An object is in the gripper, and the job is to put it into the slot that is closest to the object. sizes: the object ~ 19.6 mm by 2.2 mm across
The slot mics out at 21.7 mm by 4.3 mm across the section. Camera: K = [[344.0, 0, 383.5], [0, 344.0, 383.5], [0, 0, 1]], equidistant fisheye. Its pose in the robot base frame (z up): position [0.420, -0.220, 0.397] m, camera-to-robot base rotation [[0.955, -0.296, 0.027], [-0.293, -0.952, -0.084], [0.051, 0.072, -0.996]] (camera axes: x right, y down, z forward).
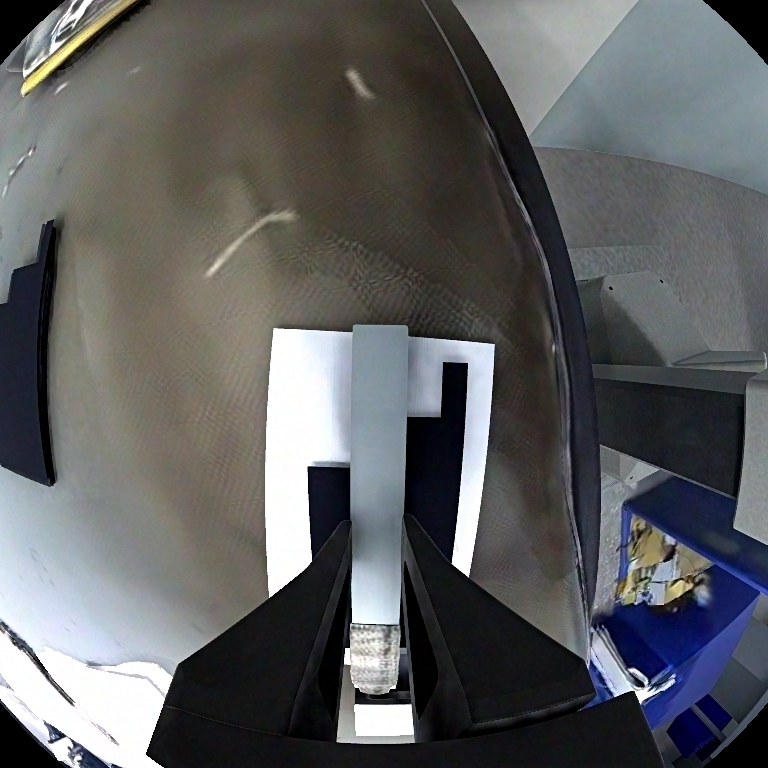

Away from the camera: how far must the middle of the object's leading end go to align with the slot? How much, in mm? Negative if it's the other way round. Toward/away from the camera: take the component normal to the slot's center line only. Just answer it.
+0.9
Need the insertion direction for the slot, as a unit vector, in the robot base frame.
[-0.32, -0.95, 0.00]
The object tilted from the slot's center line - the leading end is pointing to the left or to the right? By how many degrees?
1 degree right
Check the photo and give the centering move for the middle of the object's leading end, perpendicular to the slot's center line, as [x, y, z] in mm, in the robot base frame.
[7.8, -2.6, -0.1]
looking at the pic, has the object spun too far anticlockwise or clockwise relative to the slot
clockwise
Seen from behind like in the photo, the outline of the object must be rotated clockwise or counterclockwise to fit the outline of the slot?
counterclockwise
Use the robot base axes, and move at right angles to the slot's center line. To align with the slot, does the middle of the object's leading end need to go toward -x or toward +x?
+x
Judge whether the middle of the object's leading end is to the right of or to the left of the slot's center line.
Left
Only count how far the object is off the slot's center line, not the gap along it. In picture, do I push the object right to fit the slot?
Yes
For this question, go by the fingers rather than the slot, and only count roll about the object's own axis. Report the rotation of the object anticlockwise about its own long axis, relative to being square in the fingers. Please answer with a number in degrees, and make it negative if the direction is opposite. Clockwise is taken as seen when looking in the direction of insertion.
-2
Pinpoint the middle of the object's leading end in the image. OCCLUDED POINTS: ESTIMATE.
(374, 692)
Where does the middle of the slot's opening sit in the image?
(393, 695)
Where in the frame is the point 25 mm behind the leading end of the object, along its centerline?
(374, 656)
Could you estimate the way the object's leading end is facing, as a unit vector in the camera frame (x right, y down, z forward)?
[-0.02, 1.00, 0.00]
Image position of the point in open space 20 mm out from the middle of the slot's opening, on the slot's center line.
(395, 670)
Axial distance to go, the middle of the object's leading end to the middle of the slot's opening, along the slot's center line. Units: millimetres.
2.6 mm
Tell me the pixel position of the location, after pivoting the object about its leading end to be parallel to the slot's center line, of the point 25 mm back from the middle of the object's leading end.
(375, 660)
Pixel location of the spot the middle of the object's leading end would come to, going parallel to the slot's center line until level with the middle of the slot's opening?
(374, 695)
